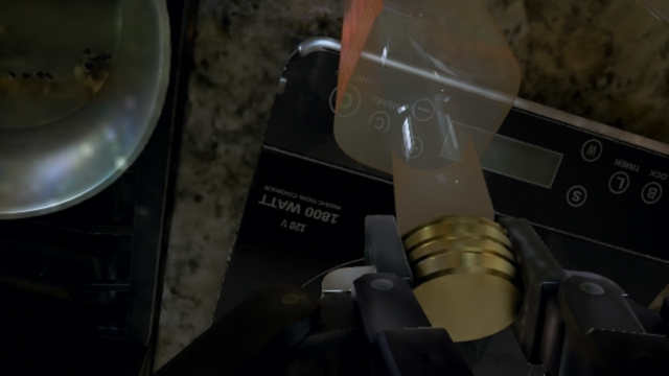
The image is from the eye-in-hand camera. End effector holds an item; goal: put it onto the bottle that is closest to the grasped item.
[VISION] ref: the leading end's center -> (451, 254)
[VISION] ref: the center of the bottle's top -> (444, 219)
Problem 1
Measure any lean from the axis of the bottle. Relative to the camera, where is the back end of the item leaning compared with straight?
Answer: Away from the camera
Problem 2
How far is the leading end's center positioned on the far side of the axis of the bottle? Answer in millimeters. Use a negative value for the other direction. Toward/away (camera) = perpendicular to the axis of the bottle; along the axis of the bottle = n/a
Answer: 7.2
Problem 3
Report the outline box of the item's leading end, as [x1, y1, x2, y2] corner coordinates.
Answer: [390, 213, 512, 289]
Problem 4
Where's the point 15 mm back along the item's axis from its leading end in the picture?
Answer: (459, 304)
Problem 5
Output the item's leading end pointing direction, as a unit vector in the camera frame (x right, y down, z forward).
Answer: [0.00, -0.71, 0.70]
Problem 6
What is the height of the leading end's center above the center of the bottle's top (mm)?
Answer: 5.3 mm
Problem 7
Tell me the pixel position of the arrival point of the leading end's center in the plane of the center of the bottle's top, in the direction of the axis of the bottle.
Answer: (448, 241)
